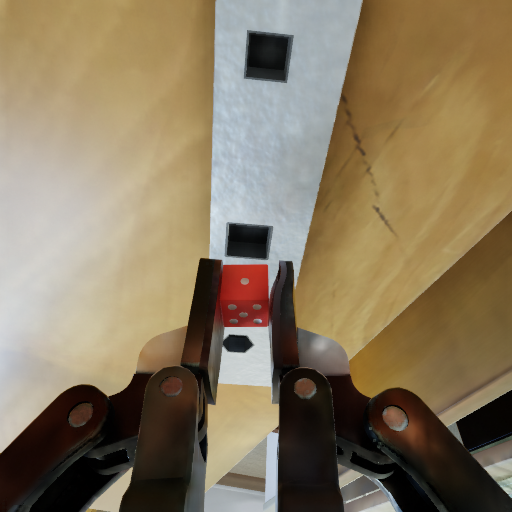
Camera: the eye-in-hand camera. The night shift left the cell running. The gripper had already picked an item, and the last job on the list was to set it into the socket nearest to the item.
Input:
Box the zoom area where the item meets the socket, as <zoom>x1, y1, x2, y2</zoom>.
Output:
<zoom>150, 190, 320, 360</zoom>
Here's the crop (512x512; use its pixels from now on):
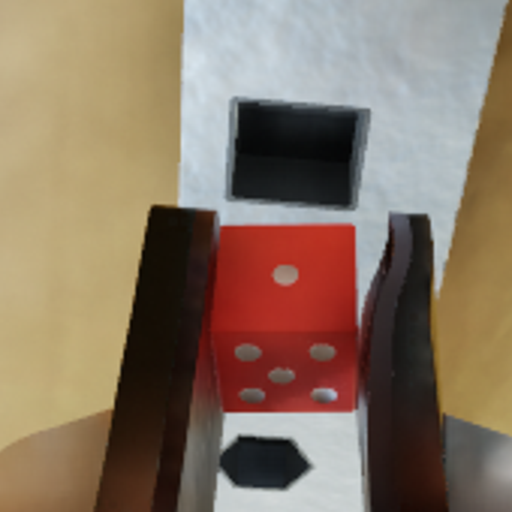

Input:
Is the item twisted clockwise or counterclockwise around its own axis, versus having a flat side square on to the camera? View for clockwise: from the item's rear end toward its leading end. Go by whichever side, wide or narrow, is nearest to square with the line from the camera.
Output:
counterclockwise

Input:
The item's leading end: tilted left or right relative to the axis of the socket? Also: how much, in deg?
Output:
1° left

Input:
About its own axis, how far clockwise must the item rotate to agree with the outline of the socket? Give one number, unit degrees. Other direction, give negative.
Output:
6

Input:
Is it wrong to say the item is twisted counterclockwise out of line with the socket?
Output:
No

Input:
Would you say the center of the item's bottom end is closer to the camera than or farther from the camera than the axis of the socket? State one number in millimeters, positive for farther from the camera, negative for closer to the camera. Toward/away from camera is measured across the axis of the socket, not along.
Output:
-3.1
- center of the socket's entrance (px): (295, 156)
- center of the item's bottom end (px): (289, 266)
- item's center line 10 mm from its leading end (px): (287, 341)
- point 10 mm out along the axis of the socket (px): (293, 212)
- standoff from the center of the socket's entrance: 21.9 mm
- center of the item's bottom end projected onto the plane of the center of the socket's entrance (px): (296, 137)
